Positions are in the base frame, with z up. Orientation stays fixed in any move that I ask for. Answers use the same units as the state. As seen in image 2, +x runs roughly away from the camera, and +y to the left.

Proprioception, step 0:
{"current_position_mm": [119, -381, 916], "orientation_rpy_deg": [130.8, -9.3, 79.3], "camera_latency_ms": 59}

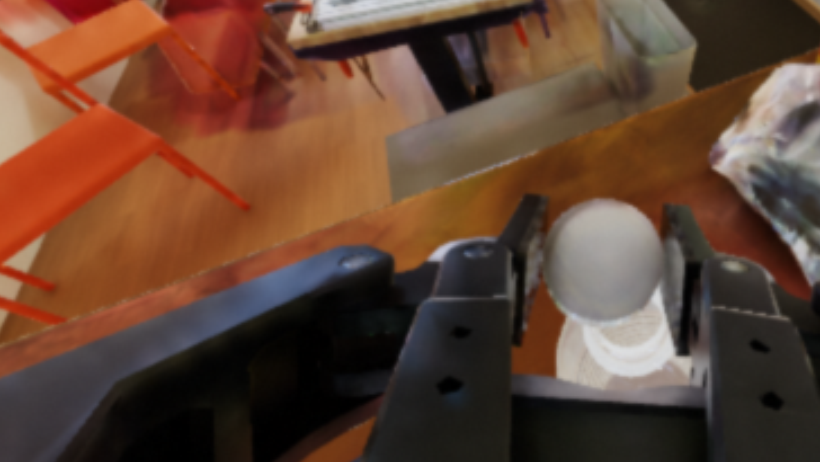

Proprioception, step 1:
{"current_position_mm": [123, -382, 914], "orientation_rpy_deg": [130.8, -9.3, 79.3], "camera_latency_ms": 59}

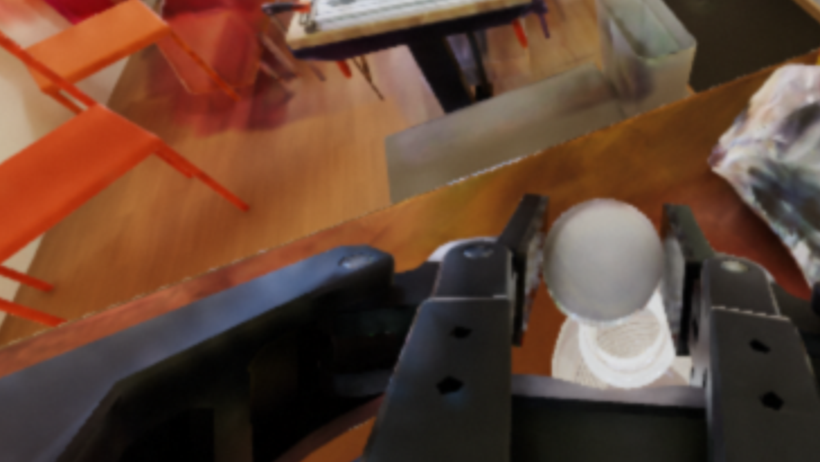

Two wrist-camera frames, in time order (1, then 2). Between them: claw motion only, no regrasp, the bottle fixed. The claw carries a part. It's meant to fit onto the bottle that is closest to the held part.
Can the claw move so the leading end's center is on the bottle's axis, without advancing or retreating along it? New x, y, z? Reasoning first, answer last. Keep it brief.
Now at [123, -382, 914]
Move by [-6, -3, 0]
x: 123 - 6 = 117
y: -382 - 3 = -385
z: 914 + 0 = 914
So: [117, -385, 914]
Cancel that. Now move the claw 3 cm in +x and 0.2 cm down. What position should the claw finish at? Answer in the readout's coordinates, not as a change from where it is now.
[153, -382, 912]
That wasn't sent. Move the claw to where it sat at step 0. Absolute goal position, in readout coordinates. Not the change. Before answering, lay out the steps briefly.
Now at [123, -382, 914]
Move by [-4, 1, 2]
x: 123 - 4 = 119
y: -382 + 1 = -381
z: 914 + 2 = 916
So: [119, -381, 916]
